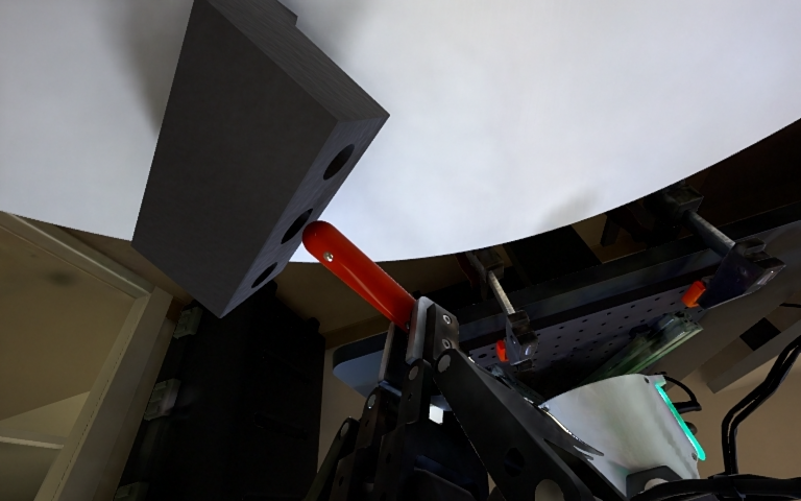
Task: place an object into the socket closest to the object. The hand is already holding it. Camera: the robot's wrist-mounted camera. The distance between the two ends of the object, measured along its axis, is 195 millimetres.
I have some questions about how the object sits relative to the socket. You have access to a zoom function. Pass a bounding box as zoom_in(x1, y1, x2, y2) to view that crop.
zoom_in(250, 140, 420, 310)
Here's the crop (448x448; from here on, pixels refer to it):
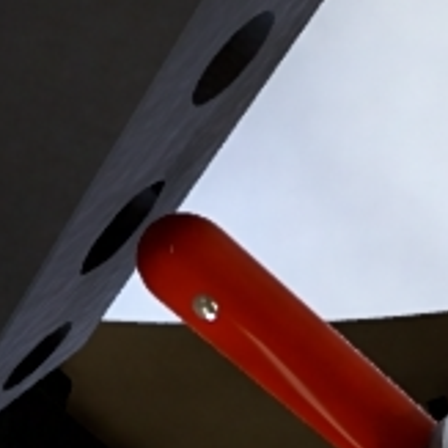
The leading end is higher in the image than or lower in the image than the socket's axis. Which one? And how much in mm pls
3 mm higher
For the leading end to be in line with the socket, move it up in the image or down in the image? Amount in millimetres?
3 mm down
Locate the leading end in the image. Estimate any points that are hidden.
(147, 227)
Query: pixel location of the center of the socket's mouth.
(122, 227)
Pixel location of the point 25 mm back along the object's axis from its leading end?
(253, 318)
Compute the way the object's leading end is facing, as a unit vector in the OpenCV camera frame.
[-0.75, -0.66, -0.09]
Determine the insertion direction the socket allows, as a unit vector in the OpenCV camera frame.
[-0.75, -0.66, -0.08]
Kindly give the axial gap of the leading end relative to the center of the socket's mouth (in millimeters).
3
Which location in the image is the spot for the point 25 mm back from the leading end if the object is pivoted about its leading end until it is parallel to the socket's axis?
(252, 319)
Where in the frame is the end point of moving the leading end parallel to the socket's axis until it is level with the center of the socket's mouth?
(135, 217)
